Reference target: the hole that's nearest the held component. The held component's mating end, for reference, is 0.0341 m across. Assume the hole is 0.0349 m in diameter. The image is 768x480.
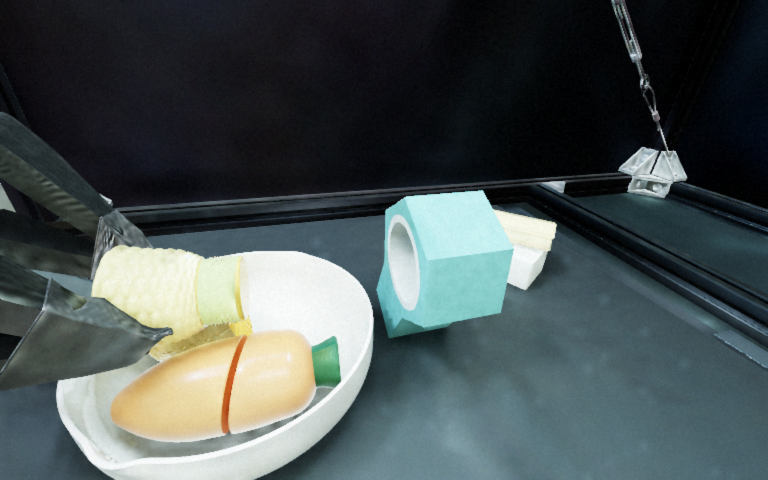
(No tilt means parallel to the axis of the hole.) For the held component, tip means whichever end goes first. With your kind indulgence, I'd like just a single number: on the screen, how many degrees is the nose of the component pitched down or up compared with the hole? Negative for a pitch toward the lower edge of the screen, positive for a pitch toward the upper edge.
-2°
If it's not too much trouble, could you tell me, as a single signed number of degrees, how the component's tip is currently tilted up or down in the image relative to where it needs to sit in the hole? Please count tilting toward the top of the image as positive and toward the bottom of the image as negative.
-2°
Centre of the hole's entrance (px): (401, 262)
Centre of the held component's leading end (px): (245, 287)
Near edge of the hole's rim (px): (415, 260)
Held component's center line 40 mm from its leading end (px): (124, 300)
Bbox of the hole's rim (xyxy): [389, 222, 416, 302]
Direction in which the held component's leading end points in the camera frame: [0.96, -0.07, 0.26]
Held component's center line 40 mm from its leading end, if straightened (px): (124, 304)
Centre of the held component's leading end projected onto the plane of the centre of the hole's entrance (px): (400, 266)
